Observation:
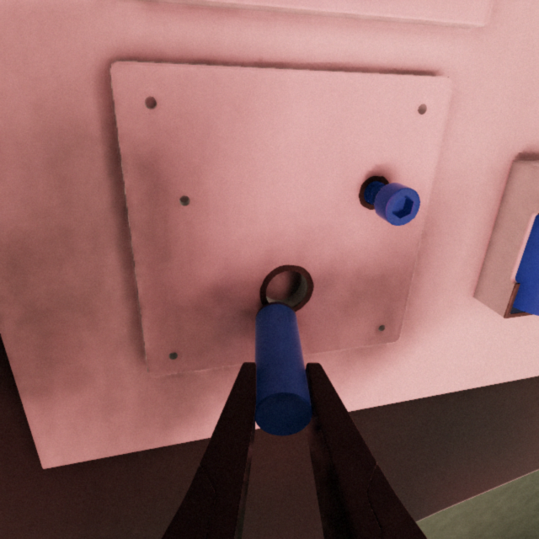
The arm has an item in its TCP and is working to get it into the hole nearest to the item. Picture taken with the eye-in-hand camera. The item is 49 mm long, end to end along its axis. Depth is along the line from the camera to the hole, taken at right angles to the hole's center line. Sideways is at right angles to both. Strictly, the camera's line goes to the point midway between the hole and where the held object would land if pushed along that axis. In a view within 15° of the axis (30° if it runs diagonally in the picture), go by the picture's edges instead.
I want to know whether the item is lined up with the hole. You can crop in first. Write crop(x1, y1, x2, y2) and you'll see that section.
crop(200, 200, 440, 440)
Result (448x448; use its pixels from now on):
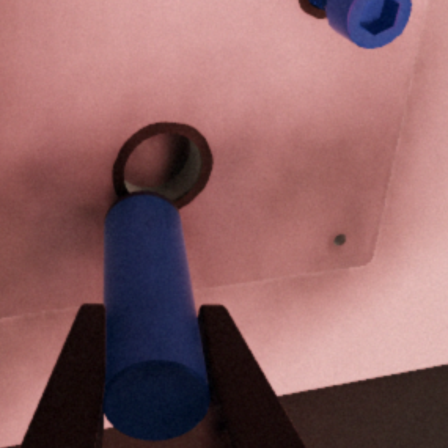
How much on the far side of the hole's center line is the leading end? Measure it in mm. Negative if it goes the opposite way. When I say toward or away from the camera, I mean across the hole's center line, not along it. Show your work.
Leading end at (142, 222), hole at (163, 170)
Gap along the axis ≈ 3.6 mm
Pushed straight in, it lands at (137, 213)
Its miss has a component of 24.8 px away from the camera
Scale that way ≈ 3.93 px/mm
Offset = 24.8 / 3.93 = 6.3 mm
=> 6.3
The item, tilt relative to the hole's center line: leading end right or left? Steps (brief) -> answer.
Leading end at (142, 222)
30 mm back along its center line: (149, 317)
If it were straight, that would be at (190, 314)
The difference has a component of 36.2 px left
At about 5.83 px/mm, that's 36.2 / 5.83 = 6.2 mm
Its rear end leans asin(6.2 / 30) = 12° that way, so its leading end points right
=> right
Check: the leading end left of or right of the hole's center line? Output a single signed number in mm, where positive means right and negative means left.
-9.2
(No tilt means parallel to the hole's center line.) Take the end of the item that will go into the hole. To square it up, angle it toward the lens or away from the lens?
Toward the lens
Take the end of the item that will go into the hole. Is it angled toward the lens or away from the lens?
Away from the lens
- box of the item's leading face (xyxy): [104, 189, 180, 254]
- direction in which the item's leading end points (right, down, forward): [-0.02, -0.42, 0.91]
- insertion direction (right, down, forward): [-0.26, -0.42, 0.87]
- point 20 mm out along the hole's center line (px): (195, 220)
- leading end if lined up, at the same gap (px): (168, 178)
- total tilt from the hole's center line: 14 deg
